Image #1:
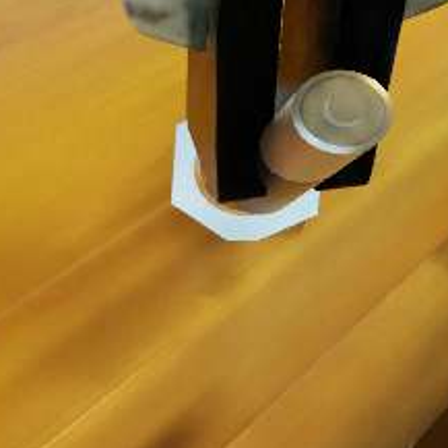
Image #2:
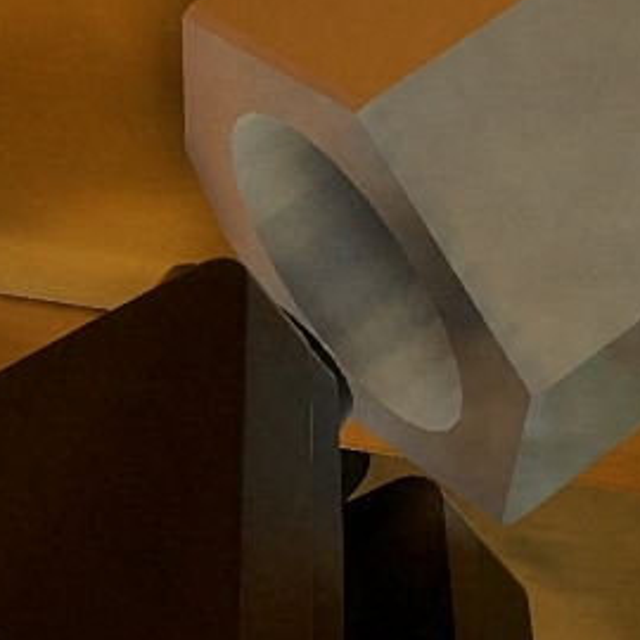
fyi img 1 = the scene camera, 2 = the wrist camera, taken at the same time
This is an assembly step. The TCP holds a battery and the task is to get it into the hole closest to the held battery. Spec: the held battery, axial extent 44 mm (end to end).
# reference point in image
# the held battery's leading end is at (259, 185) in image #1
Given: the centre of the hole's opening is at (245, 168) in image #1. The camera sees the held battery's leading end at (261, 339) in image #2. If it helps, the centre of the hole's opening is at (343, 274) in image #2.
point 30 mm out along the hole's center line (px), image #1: (247, 178)
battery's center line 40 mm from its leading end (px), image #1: (335, 117)
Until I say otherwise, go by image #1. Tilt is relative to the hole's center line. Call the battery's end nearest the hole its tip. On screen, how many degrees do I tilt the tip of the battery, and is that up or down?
14.9°, up
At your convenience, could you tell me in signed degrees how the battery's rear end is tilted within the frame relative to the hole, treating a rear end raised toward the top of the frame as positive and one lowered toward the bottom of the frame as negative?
+14.9°
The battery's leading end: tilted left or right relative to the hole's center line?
left
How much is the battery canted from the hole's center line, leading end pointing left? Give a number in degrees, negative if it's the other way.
10.0
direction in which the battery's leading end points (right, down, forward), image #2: [0.55, -0.71, 0.44]
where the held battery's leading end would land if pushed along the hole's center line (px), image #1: (259, 183)
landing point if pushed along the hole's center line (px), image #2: (327, 293)
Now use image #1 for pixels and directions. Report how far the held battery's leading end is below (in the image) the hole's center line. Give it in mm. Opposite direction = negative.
2.4
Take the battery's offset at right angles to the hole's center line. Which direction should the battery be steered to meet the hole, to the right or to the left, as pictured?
It should be steered to the left.
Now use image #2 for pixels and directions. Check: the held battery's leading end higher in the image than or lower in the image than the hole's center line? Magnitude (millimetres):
lower, 0.3 mm
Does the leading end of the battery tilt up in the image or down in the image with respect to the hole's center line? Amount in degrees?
up, 17.0°
